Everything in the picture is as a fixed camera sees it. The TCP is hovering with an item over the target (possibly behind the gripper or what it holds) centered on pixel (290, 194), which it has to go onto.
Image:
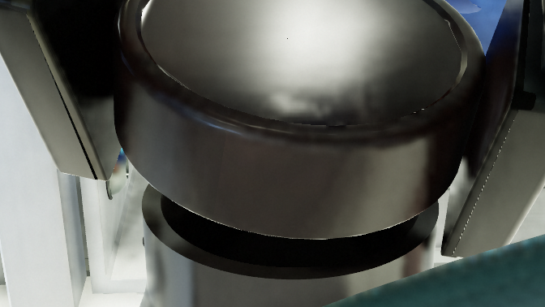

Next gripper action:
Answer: Tilt the item's tail end 6° left and 13° away from the camera, pivoting on its lower end. Then guide it straight on.
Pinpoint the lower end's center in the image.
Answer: (290, 119)
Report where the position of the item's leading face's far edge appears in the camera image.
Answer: (294, 31)
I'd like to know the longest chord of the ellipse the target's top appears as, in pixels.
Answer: 297 px
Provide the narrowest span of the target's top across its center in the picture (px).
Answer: 142 px
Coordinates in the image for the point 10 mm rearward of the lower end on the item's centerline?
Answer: (299, 53)
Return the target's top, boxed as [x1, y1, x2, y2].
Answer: [141, 134, 438, 277]
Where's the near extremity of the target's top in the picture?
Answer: (289, 279)
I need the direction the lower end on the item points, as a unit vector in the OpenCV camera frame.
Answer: [-0.11, 0.78, 0.62]
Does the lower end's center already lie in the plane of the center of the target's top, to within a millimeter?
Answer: no
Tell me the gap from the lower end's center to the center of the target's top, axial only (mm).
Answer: 11.2 mm
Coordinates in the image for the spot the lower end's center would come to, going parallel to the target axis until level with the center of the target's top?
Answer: (289, 194)
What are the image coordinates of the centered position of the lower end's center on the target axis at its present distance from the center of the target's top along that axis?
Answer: (290, 119)
